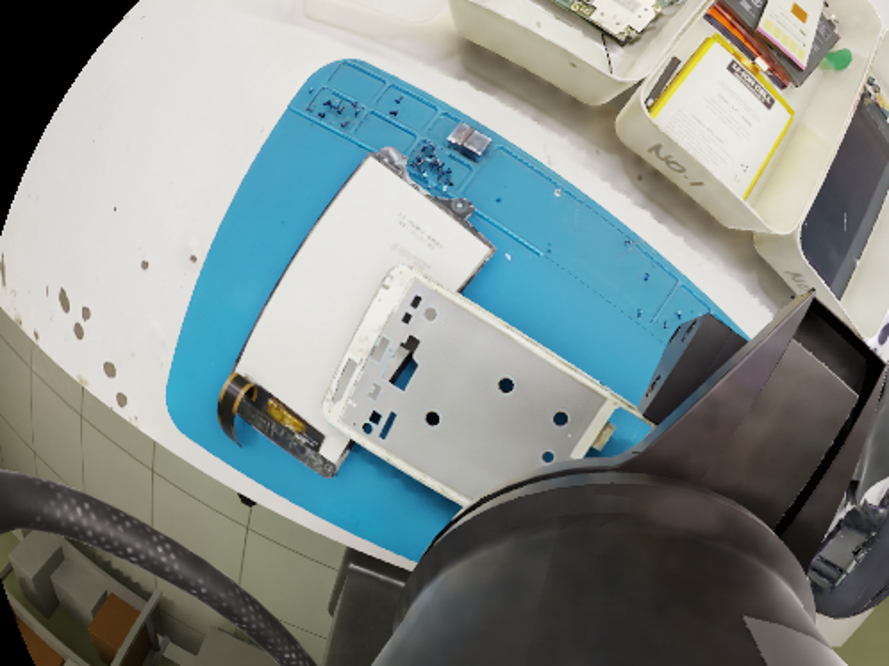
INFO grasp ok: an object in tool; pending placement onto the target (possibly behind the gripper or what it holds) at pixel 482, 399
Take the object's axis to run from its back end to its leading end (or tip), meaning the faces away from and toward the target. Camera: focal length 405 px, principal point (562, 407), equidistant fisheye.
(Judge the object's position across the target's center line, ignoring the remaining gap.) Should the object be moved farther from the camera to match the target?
No

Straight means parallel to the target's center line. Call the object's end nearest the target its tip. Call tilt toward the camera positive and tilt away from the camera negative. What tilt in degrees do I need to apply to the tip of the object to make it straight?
+8°

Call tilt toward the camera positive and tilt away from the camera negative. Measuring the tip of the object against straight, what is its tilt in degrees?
-8°

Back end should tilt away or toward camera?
away

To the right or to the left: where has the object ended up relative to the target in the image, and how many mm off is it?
To the right, 7 mm

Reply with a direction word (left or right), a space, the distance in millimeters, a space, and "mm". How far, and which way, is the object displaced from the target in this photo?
right 7 mm

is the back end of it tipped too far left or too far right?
left

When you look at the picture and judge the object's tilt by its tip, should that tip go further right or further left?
The tip should go further left.

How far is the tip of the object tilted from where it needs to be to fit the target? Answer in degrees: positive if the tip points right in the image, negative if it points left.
+6°
